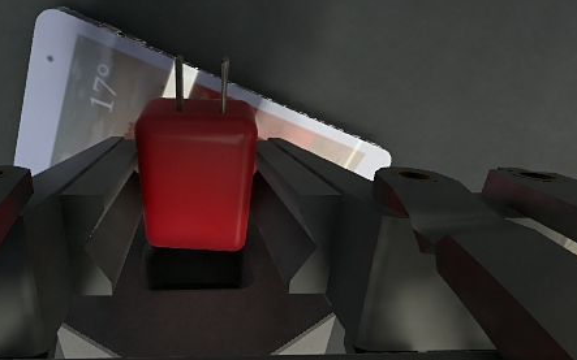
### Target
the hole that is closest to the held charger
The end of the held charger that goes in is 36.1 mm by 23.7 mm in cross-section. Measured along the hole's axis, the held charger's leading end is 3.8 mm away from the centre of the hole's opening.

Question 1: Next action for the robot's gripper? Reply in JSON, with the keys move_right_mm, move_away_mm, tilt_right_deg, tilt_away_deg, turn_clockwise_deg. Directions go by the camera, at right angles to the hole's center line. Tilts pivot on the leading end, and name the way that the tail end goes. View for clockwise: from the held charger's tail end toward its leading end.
{"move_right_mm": -0.5, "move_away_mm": -12.3, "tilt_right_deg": 0, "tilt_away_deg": 7, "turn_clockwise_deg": -6}
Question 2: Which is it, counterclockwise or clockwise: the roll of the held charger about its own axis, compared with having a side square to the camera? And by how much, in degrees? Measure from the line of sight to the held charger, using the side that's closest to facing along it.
5° clockwise
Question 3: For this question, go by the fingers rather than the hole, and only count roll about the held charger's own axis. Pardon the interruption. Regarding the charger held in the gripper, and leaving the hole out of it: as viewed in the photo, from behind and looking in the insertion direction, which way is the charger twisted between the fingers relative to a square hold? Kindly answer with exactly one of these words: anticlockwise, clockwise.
clockwise
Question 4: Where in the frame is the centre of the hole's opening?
(195, 261)
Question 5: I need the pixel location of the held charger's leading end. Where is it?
(196, 231)
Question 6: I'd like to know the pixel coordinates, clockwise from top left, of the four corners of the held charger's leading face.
(158, 212), (239, 216), (241, 254), (147, 248)
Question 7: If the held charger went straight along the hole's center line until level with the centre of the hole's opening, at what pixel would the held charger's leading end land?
(196, 239)
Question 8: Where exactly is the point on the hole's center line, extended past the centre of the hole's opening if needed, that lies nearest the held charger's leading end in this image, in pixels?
(195, 252)
